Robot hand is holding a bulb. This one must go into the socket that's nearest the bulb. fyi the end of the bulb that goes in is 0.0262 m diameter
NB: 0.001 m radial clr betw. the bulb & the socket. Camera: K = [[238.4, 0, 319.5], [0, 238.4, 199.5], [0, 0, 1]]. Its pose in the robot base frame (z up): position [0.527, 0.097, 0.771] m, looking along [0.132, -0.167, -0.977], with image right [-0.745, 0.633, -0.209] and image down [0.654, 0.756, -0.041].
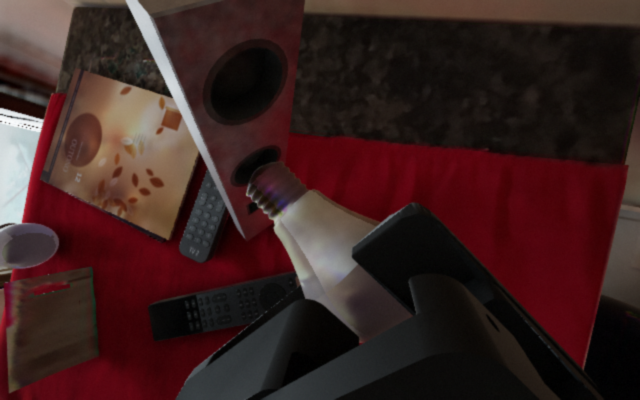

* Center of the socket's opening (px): [257, 167]
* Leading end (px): [258, 171]
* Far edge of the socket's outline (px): [263, 174]
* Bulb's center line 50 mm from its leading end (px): [323, 238]
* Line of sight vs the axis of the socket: 65°
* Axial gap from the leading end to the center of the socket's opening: 4.3 mm
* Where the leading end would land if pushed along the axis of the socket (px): [253, 165]
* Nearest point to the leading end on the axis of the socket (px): [261, 172]
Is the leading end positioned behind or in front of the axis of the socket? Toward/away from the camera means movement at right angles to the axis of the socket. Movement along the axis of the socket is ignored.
In front
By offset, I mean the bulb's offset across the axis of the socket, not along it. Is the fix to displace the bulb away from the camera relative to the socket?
Yes
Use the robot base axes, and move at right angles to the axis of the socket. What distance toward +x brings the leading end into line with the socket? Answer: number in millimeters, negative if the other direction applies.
+0.2
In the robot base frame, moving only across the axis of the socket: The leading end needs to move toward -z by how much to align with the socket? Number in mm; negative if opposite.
+4.8
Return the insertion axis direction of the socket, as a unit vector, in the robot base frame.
[0.00, -1.00, 0.00]
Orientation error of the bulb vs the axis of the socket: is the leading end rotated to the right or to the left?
Left
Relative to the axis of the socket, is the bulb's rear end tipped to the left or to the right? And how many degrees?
Right, 5°
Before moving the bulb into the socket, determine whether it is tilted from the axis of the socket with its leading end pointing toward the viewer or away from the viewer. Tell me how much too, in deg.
Toward, 7°
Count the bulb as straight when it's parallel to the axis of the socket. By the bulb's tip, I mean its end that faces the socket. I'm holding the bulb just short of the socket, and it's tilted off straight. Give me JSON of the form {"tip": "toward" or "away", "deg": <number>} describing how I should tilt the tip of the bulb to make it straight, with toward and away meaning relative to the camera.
{"tip": "away", "deg": 7}
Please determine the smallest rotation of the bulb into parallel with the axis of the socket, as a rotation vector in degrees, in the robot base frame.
[8, 0, -3]
